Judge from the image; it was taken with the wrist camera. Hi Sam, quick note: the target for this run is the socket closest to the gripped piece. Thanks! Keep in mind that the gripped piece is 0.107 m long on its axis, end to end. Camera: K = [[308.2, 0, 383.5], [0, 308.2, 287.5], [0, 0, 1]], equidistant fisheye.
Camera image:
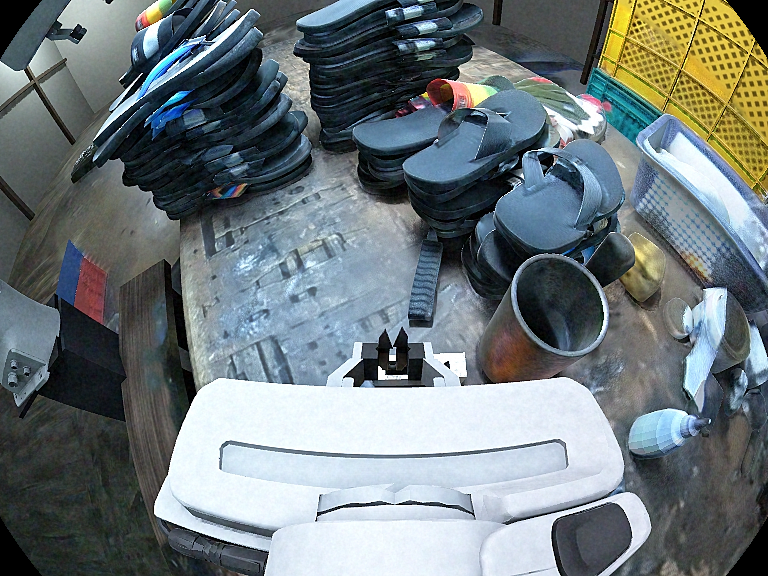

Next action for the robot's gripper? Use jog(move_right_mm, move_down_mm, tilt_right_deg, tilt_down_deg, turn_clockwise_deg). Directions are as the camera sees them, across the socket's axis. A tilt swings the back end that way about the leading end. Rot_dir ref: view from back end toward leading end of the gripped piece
jog(5.7, -1.9, -3, -3, 0)
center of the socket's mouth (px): (399, 367)
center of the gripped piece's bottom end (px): (391, 367)
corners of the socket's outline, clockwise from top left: (385, 361), (412, 360), (412, 374), (385, 374)
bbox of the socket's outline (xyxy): [385, 360, 412, 374]
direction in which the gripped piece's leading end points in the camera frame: [0.02, 0.43, 0.90]
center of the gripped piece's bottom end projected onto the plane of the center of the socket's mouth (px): (392, 370)
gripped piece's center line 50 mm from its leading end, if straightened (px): (388, 349)
